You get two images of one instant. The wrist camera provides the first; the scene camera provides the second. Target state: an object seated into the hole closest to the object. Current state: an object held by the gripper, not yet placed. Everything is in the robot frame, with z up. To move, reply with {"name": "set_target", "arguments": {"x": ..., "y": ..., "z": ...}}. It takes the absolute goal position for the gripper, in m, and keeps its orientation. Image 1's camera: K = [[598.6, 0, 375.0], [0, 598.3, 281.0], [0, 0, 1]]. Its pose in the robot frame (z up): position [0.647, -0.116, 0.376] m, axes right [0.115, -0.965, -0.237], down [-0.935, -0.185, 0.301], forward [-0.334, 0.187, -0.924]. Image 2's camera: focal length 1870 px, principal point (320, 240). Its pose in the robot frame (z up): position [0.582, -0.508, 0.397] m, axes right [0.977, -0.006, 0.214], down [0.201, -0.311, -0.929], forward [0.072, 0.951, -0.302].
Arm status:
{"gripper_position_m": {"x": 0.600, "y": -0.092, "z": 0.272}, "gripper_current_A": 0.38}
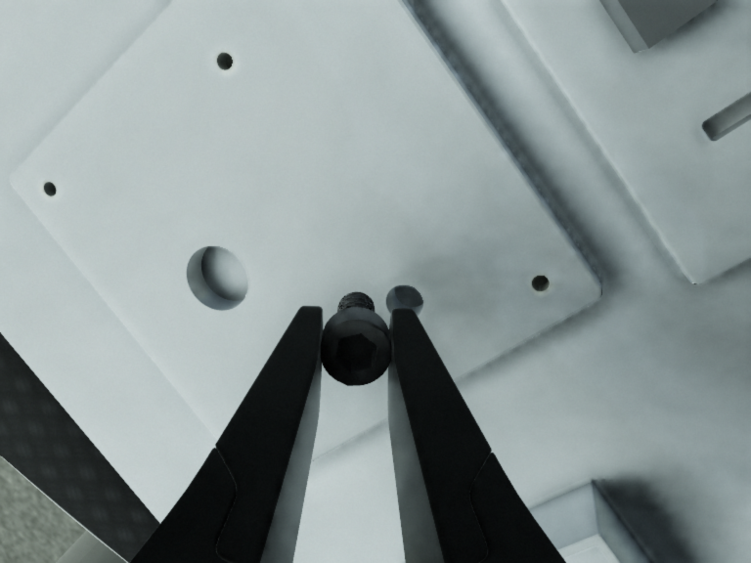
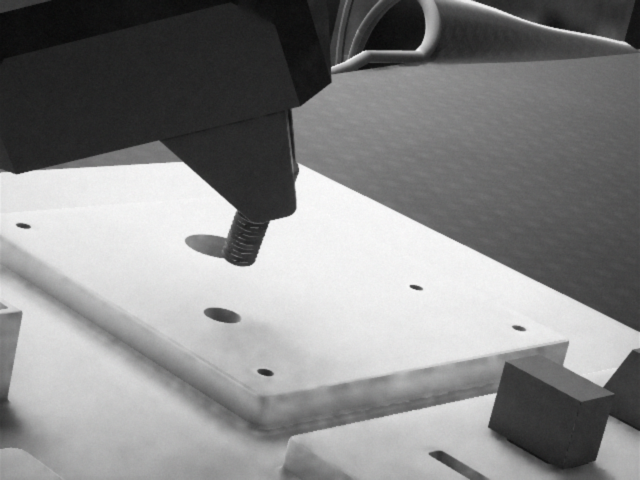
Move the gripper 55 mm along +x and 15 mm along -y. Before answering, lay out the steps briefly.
Now at {"x": 0.600, "y": -0.092, "z": 0.272}
Move by {"x": 0.055, "y": -0.015, "z": 0.000}
x: 0.600 + 0.055 = 0.655
y: -0.092 - 0.015 = -0.107
z: 0.272 + 0.000 = 0.272
Answer: {"name": "set_target", "arguments": {"x": 0.655, "y": -0.107, "z": 0.272}}
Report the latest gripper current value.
0.38 A
